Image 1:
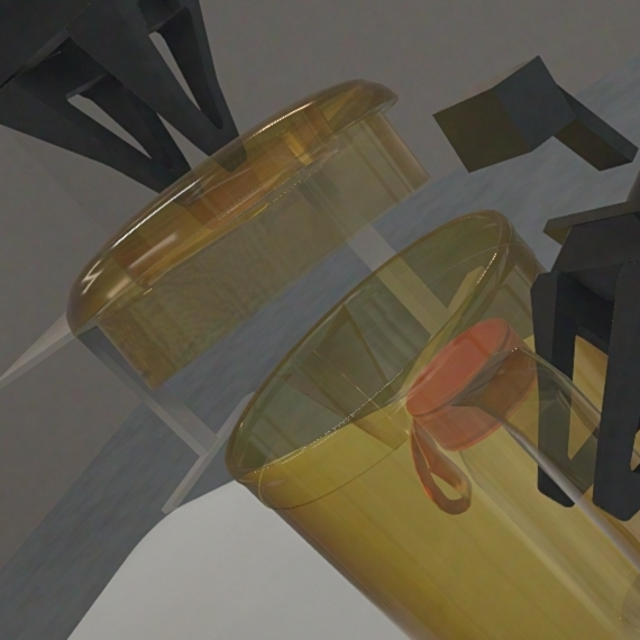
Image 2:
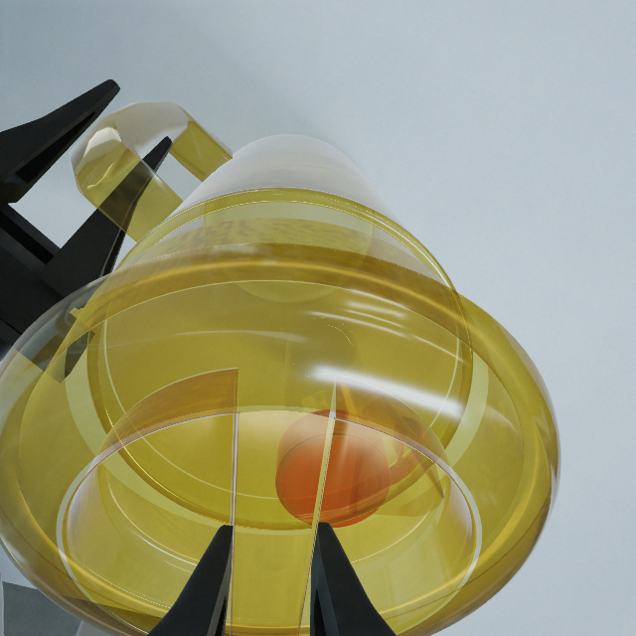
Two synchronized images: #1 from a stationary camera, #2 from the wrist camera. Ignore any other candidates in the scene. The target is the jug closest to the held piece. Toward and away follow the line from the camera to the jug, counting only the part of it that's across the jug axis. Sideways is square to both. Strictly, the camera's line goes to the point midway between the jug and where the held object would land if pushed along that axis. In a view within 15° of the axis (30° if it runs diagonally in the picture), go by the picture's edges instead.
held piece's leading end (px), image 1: (295, 280)
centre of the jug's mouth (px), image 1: (363, 333)
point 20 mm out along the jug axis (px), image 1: (330, 298)
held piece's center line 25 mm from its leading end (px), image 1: (255, 229)
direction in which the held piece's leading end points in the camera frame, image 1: [0.60, 0.79, 0.09]
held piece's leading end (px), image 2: (279, 409)
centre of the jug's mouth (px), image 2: (282, 384)
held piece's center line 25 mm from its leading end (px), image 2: (276, 470)
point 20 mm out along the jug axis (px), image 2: (281, 412)
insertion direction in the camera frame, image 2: [-0.03, -0.40, 0.92]
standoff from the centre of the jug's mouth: 37.0 mm
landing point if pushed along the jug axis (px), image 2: (282, 356)
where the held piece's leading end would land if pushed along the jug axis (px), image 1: (358, 347)

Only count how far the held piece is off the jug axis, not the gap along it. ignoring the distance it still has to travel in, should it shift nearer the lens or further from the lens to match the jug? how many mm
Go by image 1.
further from the lens, 10.9 mm

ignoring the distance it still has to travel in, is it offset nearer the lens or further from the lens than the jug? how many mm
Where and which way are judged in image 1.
nearer the lens, 10.9 mm

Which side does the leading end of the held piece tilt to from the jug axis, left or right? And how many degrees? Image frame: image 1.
5° left

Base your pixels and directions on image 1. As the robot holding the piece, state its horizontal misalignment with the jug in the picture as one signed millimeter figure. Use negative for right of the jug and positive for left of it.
+5.4 mm

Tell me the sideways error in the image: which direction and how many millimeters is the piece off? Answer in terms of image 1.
Left, 5.4 mm

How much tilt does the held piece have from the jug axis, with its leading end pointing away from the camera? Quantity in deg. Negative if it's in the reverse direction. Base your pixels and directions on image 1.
-10

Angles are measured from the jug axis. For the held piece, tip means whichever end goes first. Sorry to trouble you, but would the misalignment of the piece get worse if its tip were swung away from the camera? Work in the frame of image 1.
No

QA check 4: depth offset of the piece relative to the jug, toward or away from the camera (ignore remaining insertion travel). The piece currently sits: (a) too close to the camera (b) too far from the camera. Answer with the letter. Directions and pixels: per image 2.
a

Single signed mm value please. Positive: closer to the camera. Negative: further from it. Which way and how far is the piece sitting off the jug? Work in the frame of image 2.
12.1
